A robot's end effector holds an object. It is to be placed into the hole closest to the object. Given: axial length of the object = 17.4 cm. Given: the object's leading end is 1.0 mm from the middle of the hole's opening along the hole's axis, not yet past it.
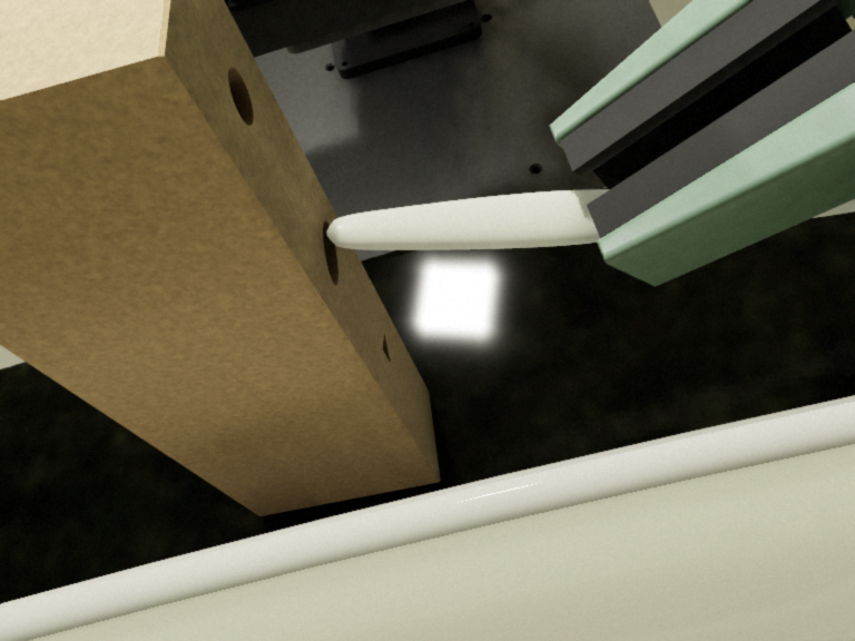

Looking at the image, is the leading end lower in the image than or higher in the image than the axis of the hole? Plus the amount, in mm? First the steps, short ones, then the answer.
Leading end at (326, 233), hole at (330, 252)
Gap along the axis ≈ 1.0 mm
Pushed straight in, it lands at (322, 234)
Its miss has a component of 19.4 px up in the image
Scale that way ≈ 5.2 px/mm
Offset = 19.4 / 5.2 = 3.7 mm
So: 3.7 mm higher
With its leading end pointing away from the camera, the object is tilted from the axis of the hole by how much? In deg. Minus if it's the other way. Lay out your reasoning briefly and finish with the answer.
If it were straight, the object would be seen about 77° from end-on
It's seen about 93° from end-on
Its back end leans 93 - 77 = 16° away from the camera, so its leading end points toward the camera
So: -16
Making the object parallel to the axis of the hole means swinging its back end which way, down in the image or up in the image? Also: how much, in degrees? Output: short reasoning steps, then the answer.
Leading end at (326, 233)
50 mm back along its center line: (573, 217)
If it were straight, that would be at (587, 170)
The difference has a component of 42.9 px down in the image
At about 5.21 px/mm, that's 42.9 / 5.21 = 8.2 mm
Its back end leans asin(8.2 / 50) = 9° that way, so its leading end points up in the image
So: 9° up
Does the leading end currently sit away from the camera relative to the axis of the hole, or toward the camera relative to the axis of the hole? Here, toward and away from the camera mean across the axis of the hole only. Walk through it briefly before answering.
Leading end at (326, 233), hole at (330, 252)
Gap along the axis ≈ 1.0 mm
Pushed straight in, it lands at (322, 234)
Its miss has a component of 3.9 px toward the camera
Scale that way ≈ 1.22 px/mm
Offset = 3.9 / 1.22 = 3.2 mm
So: Toward
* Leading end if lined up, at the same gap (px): (335, 251)
